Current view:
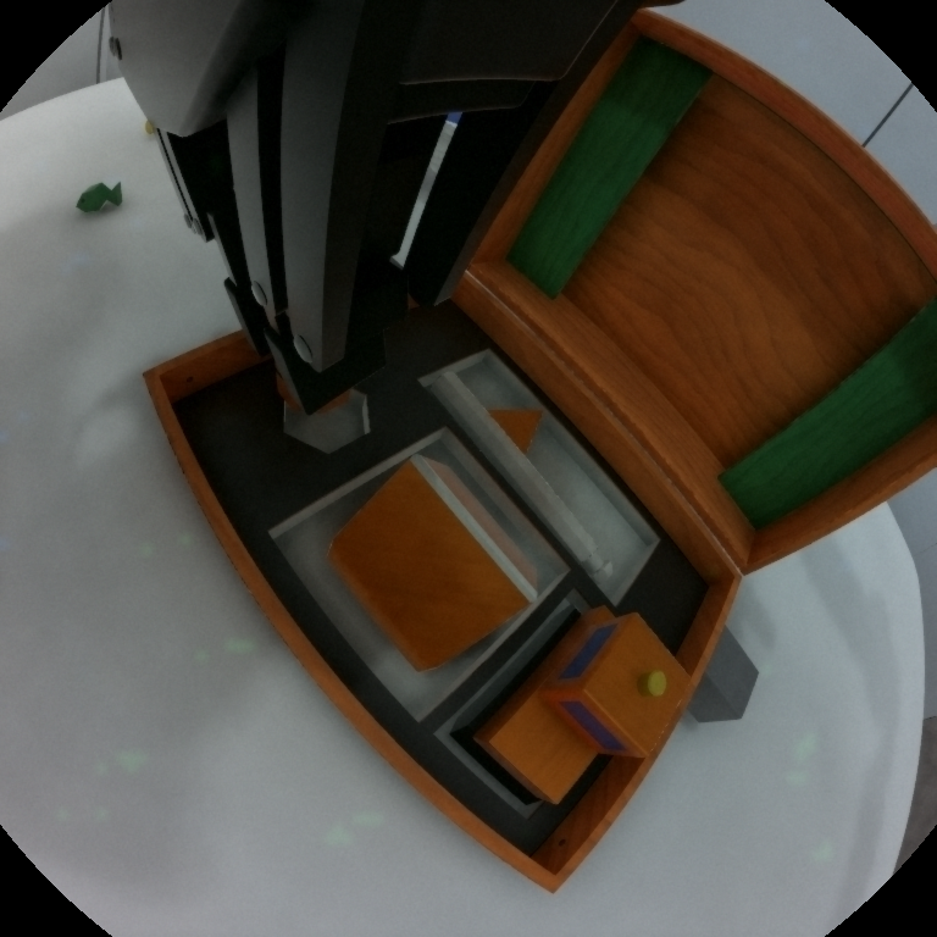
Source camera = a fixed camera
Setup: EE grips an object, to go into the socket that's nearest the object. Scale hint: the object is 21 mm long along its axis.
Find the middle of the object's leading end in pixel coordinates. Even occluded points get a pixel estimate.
[315, 388]
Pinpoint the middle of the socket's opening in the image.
[326, 411]
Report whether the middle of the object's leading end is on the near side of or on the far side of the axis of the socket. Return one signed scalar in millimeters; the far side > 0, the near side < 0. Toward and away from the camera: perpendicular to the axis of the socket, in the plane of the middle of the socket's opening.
+4
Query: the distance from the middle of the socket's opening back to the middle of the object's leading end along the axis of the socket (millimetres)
2 mm
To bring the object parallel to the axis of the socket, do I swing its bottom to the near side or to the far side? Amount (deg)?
far side, 7°
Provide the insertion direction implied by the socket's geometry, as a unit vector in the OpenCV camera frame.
[-0.35, 0.48, 0.80]
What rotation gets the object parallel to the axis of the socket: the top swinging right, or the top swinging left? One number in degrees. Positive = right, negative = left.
+5
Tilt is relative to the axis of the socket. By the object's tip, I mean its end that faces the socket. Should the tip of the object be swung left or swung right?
It should be swung left.
